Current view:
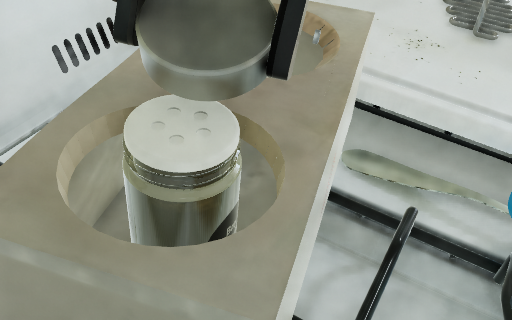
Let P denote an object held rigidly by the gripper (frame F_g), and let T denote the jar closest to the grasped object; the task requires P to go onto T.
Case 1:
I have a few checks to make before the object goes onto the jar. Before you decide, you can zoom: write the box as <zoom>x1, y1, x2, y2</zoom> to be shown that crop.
<zoom>30, 0, 330, 300</zoom>
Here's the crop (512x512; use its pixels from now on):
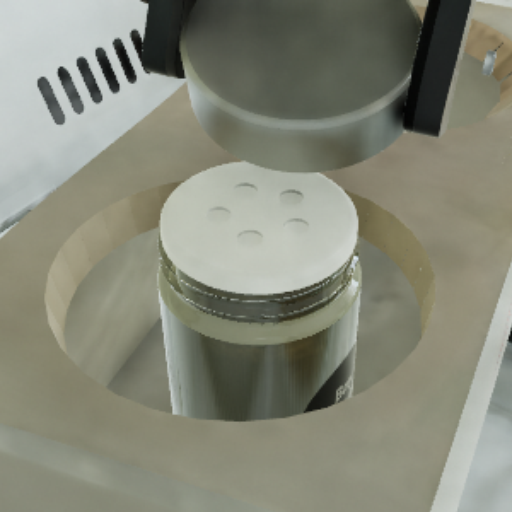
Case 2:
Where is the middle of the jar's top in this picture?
(260,212)
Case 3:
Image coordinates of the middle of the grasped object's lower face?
(306,85)
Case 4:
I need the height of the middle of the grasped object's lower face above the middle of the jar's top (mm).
22.6 mm
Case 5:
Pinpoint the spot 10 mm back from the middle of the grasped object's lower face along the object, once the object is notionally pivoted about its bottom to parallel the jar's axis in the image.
(307,37)
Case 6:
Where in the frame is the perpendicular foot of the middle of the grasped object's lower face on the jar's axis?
(258,114)
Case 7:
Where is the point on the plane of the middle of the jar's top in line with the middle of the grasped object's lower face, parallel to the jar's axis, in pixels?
(304,180)
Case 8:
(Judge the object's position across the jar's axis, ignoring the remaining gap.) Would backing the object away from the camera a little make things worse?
Yes
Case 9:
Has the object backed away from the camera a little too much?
Yes
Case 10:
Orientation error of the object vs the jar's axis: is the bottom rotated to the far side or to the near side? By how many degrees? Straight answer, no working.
far side, 16.2 degrees
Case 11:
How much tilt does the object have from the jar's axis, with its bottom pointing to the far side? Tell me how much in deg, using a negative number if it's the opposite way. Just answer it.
16.2
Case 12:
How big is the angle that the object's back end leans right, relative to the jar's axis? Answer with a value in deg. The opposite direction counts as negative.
-4.0
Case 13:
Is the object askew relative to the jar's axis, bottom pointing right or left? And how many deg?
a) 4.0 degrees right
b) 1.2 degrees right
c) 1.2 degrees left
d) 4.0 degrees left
a
